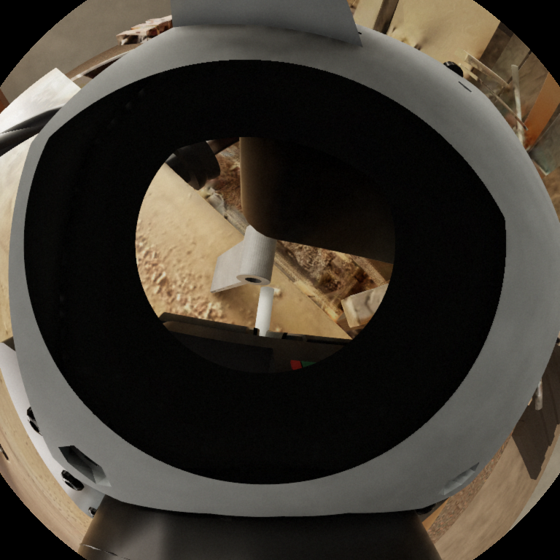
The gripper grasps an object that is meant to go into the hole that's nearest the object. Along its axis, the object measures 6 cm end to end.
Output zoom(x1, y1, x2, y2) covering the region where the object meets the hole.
zoom(200, 260, 300, 360)
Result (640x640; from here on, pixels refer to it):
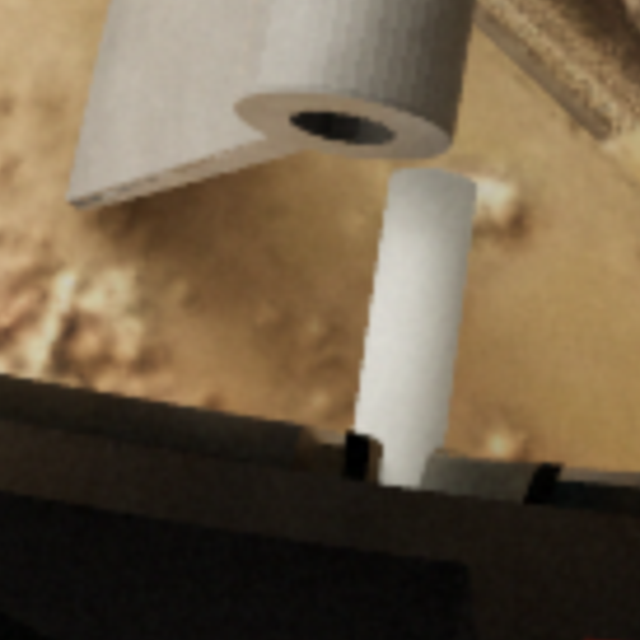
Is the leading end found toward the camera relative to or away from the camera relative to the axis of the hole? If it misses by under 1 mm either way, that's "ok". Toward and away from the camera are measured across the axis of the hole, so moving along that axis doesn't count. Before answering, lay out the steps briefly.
Leading end at (433, 182), hole at (342, 128)
Gap along the axis ≈ 2.5 mm
Pushed straight in, it lands at (437, 155)
Its miss has a component of 11.3 px away from the camera
Scale that way ≈ 3.01 px/mm
Offset = 11.3 / 3.01 = 3.8 mm
Answer: Away
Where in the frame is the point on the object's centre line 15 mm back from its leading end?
(410, 347)
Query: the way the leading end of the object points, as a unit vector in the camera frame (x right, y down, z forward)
[0.12, -0.94, 0.33]
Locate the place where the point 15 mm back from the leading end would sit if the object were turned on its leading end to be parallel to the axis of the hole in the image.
(408, 348)
